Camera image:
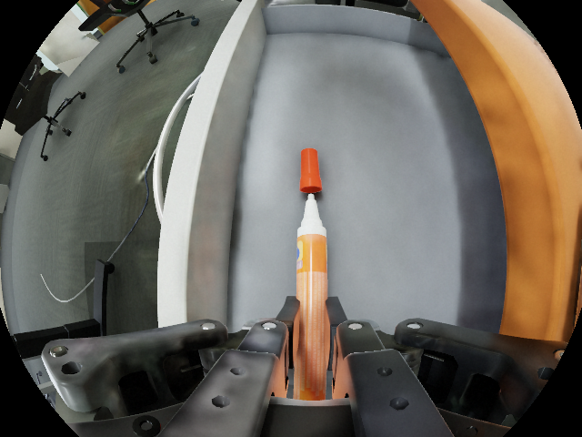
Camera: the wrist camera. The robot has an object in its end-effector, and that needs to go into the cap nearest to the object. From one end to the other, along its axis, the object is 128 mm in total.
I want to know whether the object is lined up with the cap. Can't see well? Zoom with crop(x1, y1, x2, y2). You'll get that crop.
crop(270, 160, 370, 260)
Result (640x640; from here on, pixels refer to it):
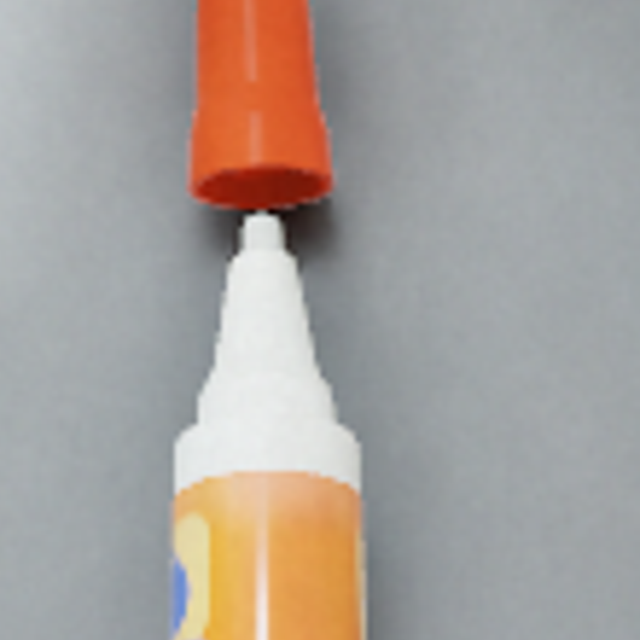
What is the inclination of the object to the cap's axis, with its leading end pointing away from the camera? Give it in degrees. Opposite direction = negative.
+16
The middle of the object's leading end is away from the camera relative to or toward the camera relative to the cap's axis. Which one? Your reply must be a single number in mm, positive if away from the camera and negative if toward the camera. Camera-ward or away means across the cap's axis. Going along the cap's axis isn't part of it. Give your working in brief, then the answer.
Leading end at (262, 219), cap at (261, 188)
Gap along the axis ≈ 4.4 mm
Pushed straight in, it lands at (260, 174)
Its miss has a component of 13.9 px toward the camera
Scale that way ≈ 3.13 px/mm
Offset = 13.9 / 3.13 = 4.4 mm
Final answer: -4.4
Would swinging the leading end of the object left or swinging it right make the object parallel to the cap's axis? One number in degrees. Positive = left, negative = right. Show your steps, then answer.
Leading end at (262, 219)
30 mm back along its center line: (267, 518)
If it were straight, that would be at (273, 537)
The difference has a component of 5.2 px left
At about 11.34 px/mm, that's 5.2 / 11.34 = 0.5 mm
Its back end leans asin(0.5 / 30) = 1° that way, so its leading end points right
Final answer: +1
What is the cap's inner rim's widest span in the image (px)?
128 px
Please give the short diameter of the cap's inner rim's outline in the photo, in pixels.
39 px
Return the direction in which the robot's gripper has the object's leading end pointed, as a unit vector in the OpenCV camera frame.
[0.03, -0.90, 0.44]
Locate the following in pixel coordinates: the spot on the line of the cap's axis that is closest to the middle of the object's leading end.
(263, 231)
